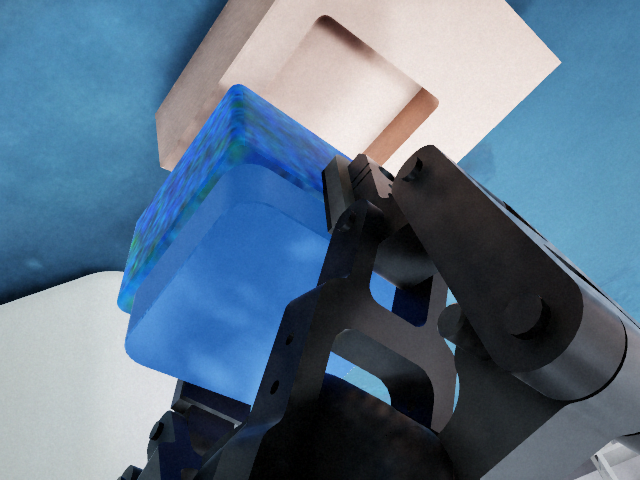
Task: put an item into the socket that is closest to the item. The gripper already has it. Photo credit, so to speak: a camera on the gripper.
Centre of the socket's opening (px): (332, 127)
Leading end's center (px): (261, 204)
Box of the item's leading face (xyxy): [133, 78, 387, 299]
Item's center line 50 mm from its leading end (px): (270, 298)
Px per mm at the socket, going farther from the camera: 2.1
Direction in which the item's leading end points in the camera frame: [-0.14, -0.58, 0.80]
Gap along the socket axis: 28 mm
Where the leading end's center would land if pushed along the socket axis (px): (248, 156)
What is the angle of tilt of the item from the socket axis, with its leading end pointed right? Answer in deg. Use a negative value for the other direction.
+4
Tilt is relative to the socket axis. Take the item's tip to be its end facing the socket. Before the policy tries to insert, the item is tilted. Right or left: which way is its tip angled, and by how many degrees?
Right, 4 degrees
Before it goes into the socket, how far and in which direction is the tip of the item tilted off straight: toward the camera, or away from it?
12° away from the camera
